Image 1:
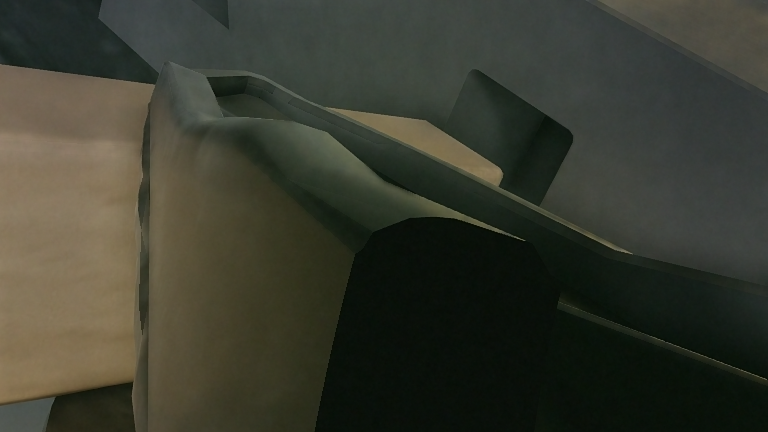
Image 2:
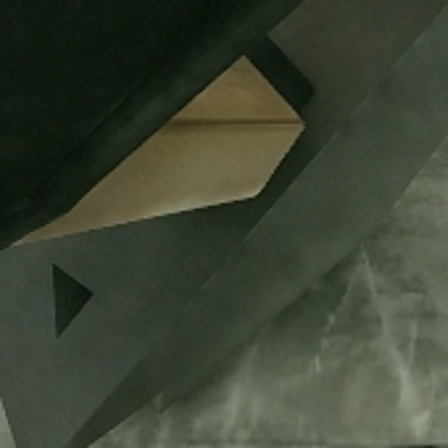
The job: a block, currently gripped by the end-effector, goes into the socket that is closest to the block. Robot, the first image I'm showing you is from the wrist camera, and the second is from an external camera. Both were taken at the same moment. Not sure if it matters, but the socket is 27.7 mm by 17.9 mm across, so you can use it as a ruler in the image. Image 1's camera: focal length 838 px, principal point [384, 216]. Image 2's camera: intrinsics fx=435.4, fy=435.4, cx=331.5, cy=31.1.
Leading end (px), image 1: [428, 227]
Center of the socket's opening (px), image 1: [478, 190]
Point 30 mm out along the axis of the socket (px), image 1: [314, 217]
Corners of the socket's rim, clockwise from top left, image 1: [471, 65], [576, 134], [484, 310], [397, 235]
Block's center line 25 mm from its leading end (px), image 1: [289, 229]
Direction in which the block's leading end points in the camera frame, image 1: [0.67, 0.00, 0.74]
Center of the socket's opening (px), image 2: [241, 74]
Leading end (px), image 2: [241, 109]
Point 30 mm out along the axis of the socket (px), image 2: [92, 60]
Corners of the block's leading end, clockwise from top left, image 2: [227, 33], [309, 124], [258, 198], [187, 98]
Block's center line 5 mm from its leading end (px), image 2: [219, 109]
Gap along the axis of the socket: 0.41 cm
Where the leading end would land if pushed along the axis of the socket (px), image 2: [255, 109]
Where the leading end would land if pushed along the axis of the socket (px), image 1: [446, 223]

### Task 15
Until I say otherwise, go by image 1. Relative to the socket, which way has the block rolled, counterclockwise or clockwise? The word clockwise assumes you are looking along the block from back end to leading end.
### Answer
Counterclockwise

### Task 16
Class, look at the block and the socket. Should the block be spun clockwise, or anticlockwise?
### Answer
clockwise

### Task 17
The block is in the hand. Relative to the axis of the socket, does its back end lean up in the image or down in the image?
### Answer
Up

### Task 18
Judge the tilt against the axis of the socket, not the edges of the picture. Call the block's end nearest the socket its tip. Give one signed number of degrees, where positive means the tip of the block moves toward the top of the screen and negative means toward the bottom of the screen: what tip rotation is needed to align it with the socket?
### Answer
7

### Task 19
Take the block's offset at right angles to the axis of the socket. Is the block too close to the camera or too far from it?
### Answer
Too far

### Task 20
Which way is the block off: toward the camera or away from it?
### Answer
Away from the camera, 6.4 mm.

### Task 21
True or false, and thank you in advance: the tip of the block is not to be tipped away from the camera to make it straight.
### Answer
True

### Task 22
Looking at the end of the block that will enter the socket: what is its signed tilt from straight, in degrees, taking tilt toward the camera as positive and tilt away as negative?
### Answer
-2°

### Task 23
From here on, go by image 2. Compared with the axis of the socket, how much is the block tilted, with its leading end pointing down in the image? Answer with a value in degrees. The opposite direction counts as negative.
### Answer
1
